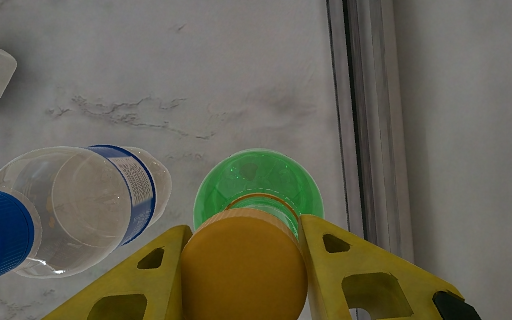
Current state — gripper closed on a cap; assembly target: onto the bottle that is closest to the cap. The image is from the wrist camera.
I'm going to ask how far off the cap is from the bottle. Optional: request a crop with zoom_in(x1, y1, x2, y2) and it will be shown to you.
zoom_in(150, 110, 360, 320)
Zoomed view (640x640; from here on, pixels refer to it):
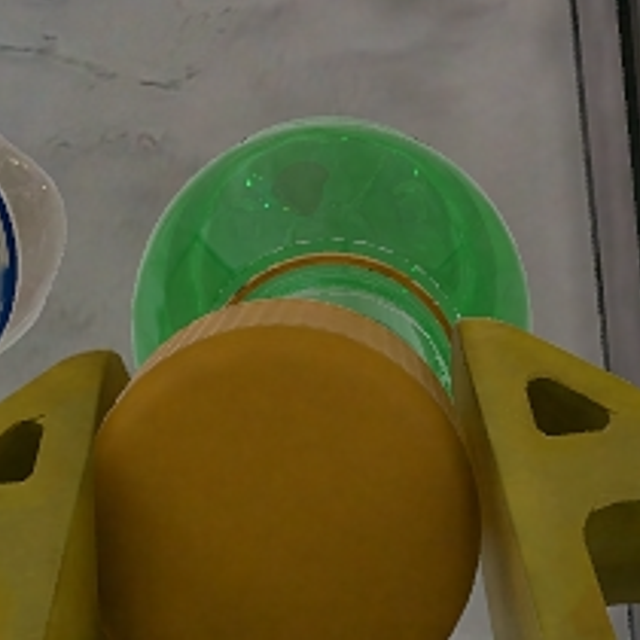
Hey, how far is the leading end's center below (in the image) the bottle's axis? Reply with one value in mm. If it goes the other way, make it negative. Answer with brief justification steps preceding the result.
Leading end at x=285, y=481, bottle at x=331, y=418
Gap along the axis ≈ 22.0 mm
Pushed straight on, it lands at x=293, y=414
Its miss has a component of 4.1 px up in the image
Scale that way ≈ 9.94 px/mm
Offset = 4.1 / 9.94 = 0.4 mm
Final answer: -0.4
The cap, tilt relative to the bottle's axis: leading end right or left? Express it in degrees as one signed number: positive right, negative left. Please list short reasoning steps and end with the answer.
Leading end at x=285, y=481
10 mm back along its center line: x=278, y=521
If it were straight, that would be at x=280, y=523
The difference has a component of 2.0 px left
At about 13.67 px/mm, that's 2.0 / 13.67 = 0.1 mm
Its back end leans asin(0.1 / 10) = 1° that way, so its leading end points right
Final answer: 1
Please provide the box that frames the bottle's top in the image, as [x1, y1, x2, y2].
[207, 295, 455, 540]
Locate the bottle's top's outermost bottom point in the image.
x=331, y=542
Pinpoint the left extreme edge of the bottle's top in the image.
x=205, y=418
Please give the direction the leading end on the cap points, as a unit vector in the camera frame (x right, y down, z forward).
[0.02, -0.01, 1.00]
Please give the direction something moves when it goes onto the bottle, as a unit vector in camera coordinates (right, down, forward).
[0.01, -0.03, 1.00]
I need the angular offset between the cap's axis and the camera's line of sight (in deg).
16°
